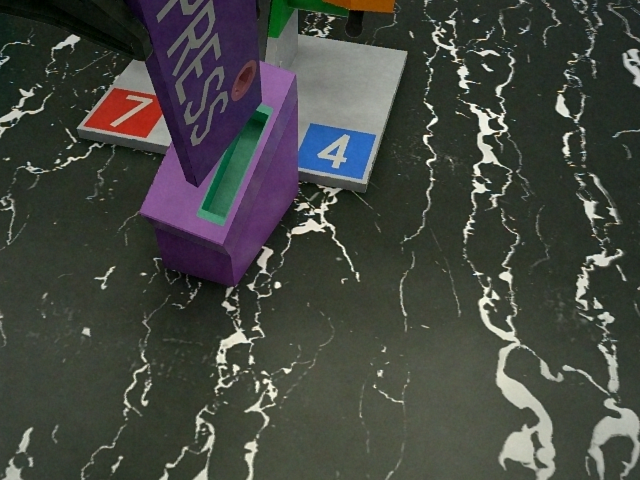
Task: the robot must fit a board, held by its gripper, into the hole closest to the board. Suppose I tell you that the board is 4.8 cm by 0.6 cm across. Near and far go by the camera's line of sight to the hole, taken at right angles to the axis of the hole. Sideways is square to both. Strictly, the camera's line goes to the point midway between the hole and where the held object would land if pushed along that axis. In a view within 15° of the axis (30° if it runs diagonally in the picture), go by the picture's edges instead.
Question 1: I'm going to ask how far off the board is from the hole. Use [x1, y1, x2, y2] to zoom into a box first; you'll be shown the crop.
[50, 0, 370, 320]
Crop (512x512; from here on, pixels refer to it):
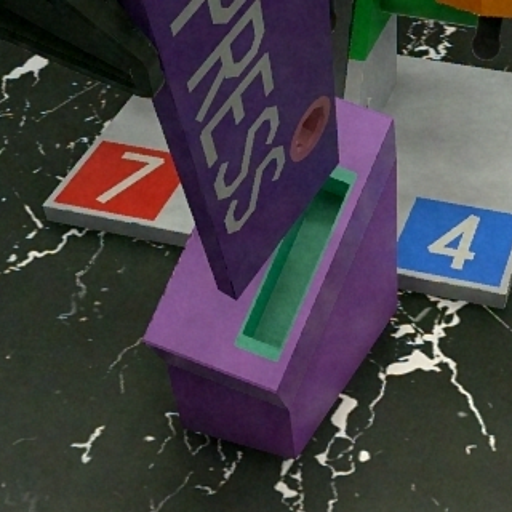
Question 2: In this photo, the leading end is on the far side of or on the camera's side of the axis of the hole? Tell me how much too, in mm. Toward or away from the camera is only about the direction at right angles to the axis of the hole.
camera's side, 1.6 mm
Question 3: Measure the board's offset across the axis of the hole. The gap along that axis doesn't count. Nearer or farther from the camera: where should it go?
farther
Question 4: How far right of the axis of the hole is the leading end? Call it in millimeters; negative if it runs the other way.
-0.8
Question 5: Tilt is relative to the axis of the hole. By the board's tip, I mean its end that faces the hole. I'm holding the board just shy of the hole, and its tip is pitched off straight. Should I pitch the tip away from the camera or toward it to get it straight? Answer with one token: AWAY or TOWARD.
AWAY
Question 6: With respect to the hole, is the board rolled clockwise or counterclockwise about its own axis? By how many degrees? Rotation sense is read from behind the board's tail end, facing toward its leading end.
clockwise, 10°
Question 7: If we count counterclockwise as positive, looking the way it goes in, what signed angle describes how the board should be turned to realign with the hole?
10°
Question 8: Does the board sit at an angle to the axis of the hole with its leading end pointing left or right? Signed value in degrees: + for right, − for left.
-5
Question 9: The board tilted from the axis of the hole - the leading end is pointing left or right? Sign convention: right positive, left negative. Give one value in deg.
-5
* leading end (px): [280, 224]
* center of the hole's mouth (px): [296, 258]
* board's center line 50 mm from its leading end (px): [259, 114]
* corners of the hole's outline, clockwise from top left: [313, 170], [350, 184], [279, 348], [241, 334]
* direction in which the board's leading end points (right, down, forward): [-0.05, 0.33, 0.94]
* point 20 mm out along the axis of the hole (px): [287, 235]
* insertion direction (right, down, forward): [0.00, 0.19, 0.98]
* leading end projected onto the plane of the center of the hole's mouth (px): [296, 264]
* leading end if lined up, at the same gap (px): [281, 217]
